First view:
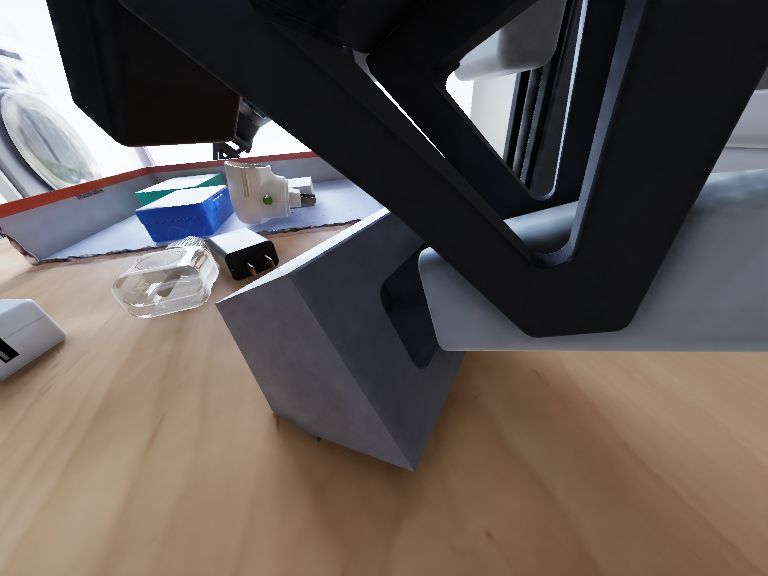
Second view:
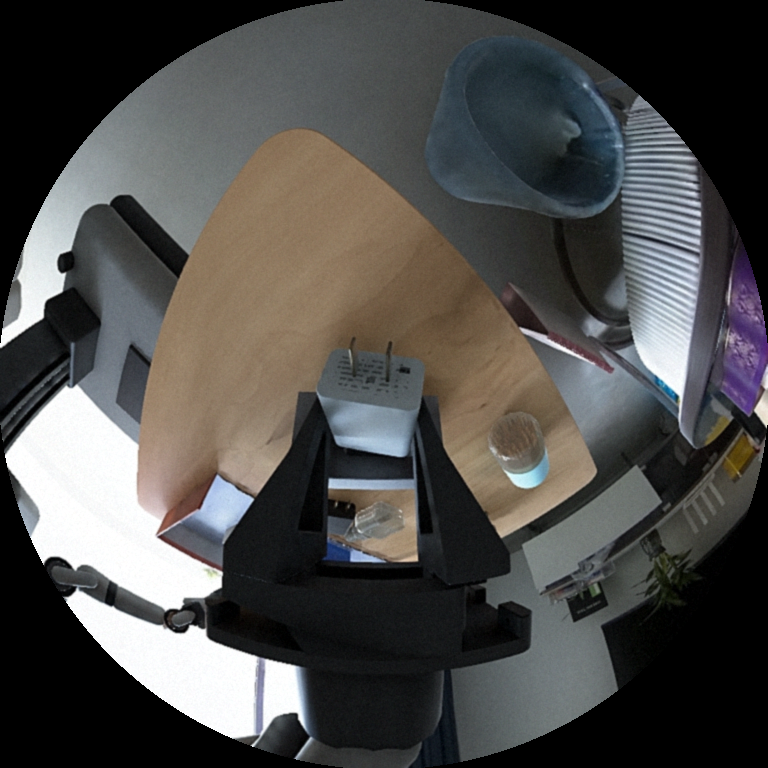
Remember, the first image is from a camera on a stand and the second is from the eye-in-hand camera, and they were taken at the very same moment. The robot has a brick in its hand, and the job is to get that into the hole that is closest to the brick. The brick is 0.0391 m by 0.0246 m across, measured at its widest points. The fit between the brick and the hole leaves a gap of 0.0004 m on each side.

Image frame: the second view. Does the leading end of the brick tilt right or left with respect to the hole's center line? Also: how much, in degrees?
6° right
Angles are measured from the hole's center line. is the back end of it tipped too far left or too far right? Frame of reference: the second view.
left
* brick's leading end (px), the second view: (375,431)
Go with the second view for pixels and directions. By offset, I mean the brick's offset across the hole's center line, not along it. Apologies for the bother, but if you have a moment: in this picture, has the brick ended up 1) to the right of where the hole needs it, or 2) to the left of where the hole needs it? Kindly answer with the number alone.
2
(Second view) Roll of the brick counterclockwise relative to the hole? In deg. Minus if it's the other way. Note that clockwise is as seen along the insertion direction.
-11
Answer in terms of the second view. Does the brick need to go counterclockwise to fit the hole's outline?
Yes
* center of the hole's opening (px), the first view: (431,292)
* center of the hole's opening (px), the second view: (380,434)
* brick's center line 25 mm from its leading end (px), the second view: (373,407)
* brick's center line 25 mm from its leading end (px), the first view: (559,266)
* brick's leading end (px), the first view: (452,282)
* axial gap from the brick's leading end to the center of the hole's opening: 5.5 mm
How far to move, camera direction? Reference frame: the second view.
0.9 mm away from the camera.
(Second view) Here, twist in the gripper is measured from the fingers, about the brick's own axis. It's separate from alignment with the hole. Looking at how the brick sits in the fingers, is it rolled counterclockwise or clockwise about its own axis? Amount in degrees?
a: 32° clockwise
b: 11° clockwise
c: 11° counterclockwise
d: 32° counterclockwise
b
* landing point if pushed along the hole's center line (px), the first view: (435,285)
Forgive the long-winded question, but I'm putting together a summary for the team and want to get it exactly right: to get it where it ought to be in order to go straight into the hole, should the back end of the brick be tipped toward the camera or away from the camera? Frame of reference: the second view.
Toward
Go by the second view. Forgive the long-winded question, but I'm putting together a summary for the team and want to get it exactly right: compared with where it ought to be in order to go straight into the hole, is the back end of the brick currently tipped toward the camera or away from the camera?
Away
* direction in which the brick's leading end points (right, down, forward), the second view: [0.00, 0.58, 0.81]
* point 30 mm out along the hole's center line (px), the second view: (385,411)
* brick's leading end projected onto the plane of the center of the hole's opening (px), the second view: (374,434)
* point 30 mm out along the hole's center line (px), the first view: (554,270)
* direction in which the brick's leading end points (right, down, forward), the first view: [-0.82, 0.13, 0.56]
